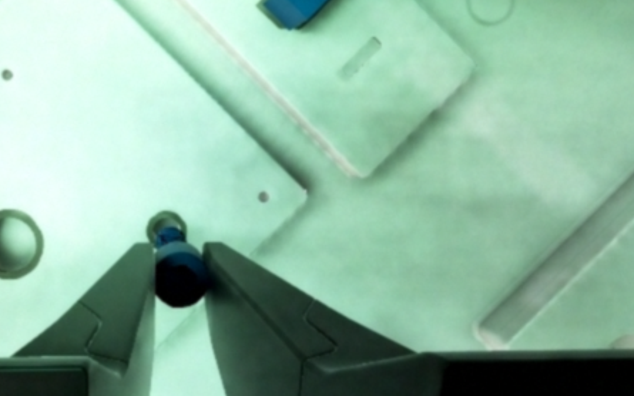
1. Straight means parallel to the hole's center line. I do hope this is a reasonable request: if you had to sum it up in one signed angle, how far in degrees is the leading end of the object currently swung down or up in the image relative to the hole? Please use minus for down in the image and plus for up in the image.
+4°
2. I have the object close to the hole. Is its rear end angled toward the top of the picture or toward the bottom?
Bottom
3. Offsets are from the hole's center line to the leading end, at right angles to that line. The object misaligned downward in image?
No
